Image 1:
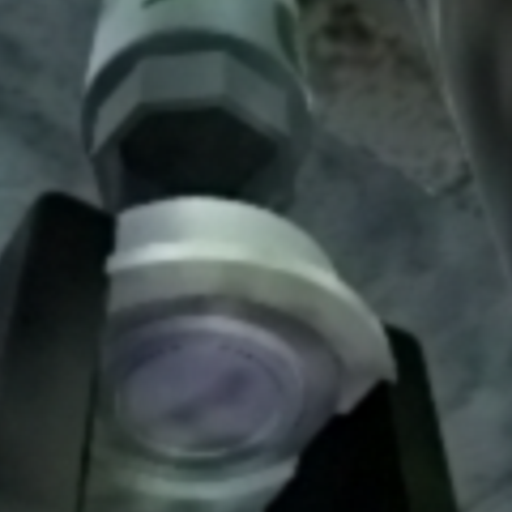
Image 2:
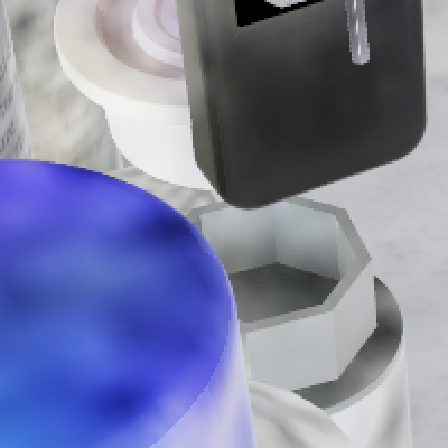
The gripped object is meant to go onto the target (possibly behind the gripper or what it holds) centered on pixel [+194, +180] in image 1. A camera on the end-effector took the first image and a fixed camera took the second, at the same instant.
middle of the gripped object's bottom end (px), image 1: (195, 312)
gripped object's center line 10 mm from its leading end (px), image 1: (198, 384)
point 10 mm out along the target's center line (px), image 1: (193, 239)
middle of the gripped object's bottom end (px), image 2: (249, 102)
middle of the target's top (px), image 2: (259, 257)
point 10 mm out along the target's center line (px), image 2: (251, 183)
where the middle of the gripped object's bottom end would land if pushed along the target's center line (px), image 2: (266, 249)
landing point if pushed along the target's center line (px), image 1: (197, 191)
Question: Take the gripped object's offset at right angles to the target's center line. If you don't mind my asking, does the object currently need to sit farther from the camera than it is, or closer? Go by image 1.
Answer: closer
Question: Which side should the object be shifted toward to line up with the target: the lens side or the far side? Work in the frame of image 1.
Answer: the lens side
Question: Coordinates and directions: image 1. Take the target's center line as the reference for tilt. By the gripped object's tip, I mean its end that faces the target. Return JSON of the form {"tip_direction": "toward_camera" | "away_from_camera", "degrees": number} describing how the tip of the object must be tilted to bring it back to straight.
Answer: {"tip_direction": "toward_camera", "degrees": 4}
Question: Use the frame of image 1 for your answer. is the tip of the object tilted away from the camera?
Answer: yes
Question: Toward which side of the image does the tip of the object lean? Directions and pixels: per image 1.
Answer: Left
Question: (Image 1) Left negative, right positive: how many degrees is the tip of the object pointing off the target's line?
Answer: -2°
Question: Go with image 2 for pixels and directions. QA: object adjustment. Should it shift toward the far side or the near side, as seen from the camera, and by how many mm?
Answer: Near side, 1.4 mm
